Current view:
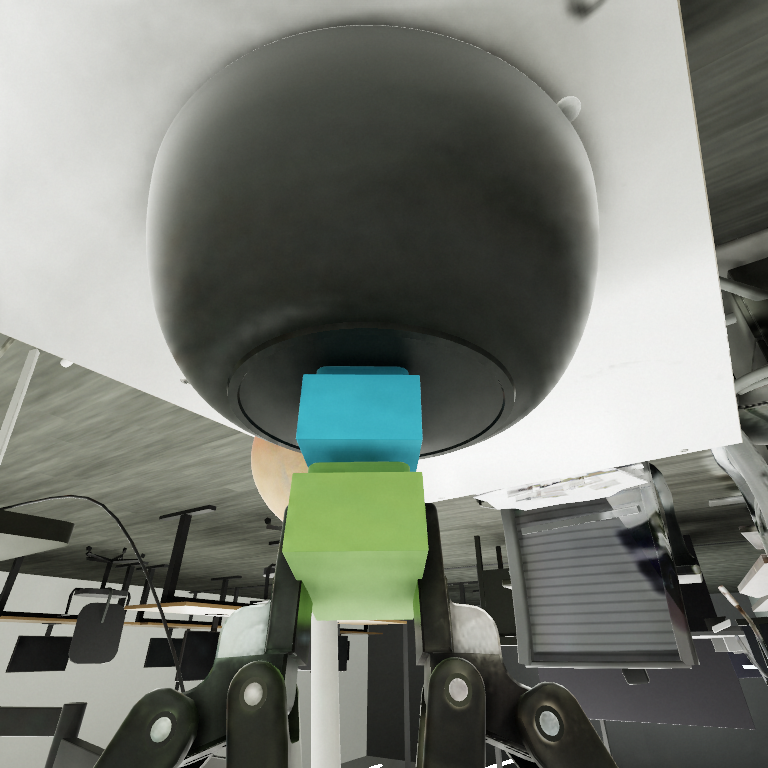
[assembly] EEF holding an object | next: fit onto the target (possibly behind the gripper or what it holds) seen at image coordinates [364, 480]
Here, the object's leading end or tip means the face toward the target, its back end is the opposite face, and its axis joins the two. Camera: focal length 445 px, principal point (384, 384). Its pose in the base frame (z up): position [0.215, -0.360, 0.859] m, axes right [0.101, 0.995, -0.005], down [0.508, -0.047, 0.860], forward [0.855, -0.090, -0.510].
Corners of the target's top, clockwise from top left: (294, 438), (423, 439), (410, 508), (324, 508)
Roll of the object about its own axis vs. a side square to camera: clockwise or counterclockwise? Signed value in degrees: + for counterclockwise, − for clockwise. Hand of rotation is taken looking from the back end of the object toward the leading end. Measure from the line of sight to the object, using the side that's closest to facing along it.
3
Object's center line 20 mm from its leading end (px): (361, 577)
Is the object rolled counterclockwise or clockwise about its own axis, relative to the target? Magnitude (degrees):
0°
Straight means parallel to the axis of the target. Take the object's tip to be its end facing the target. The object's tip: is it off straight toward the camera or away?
Away, by 9°.
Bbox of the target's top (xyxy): [294, 438, 423, 508]
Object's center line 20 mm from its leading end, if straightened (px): (360, 580)
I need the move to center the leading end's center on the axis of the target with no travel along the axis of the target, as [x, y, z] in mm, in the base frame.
[-1.8, 0.4, 0.0]
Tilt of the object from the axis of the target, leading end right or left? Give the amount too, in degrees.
Left, 1°
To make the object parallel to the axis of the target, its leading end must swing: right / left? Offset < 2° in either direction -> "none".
none
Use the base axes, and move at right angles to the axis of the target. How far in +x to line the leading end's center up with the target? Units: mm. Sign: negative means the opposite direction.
-1.8
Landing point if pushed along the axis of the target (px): (363, 482)
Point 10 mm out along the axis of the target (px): (363, 512)
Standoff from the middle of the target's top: 8.5 mm
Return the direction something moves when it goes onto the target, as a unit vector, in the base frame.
[0.00, 0.00, -1.00]
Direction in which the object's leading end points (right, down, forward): [-0.01, -0.77, 0.64]
